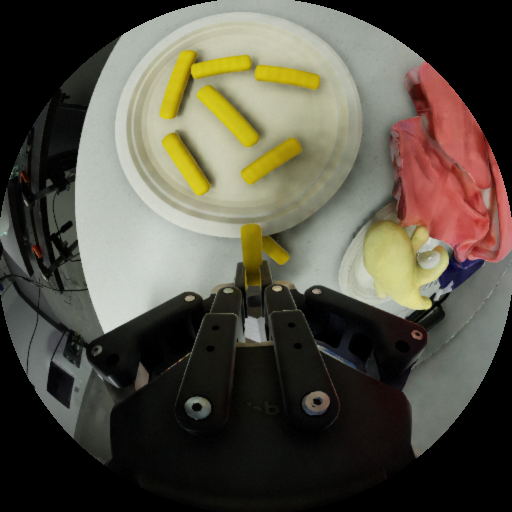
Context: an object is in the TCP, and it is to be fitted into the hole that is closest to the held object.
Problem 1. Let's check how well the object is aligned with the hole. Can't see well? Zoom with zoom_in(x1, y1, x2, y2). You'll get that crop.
zoom_in(220, 220, 340, 340)
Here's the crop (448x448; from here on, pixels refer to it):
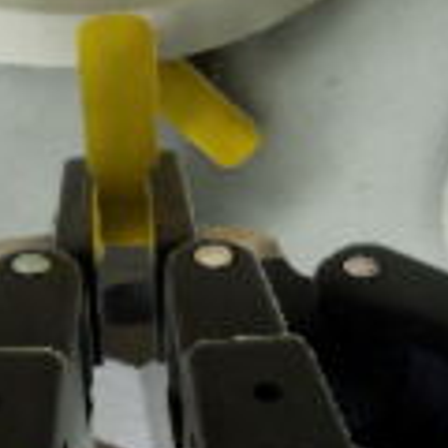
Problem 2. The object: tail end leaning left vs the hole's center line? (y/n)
No
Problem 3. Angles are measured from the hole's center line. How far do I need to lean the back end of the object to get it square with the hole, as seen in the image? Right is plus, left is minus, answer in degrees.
-4°
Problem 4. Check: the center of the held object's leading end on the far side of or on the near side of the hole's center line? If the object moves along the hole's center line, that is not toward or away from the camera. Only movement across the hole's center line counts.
Far side
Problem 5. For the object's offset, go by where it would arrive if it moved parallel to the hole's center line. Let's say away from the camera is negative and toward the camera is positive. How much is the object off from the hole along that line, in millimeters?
-6.6 mm
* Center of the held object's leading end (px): [127, 236]
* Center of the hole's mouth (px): [133, 302]
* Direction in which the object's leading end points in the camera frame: [0.03, 0.81, 0.58]
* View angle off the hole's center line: 41°
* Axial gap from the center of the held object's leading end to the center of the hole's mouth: 12.1 mm
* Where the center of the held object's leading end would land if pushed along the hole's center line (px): [133, 278]
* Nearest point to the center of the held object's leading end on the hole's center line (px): [126, 260]
